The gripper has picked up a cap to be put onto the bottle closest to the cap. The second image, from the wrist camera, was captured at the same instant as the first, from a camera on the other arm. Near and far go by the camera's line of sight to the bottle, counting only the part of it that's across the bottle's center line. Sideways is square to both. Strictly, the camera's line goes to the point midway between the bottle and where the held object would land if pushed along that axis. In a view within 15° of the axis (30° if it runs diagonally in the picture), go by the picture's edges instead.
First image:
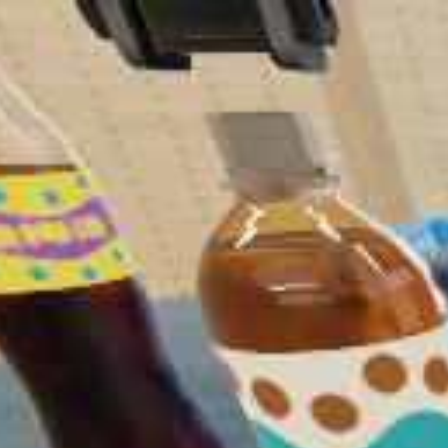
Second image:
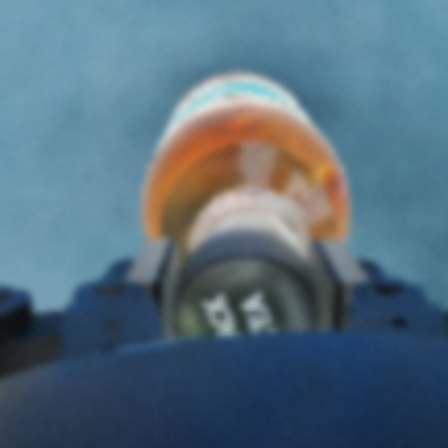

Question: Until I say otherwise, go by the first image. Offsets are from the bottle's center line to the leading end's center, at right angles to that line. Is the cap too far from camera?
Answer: Yes

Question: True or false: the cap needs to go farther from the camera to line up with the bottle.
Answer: False

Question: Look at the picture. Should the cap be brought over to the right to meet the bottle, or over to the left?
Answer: right

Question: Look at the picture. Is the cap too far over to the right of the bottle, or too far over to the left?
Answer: left
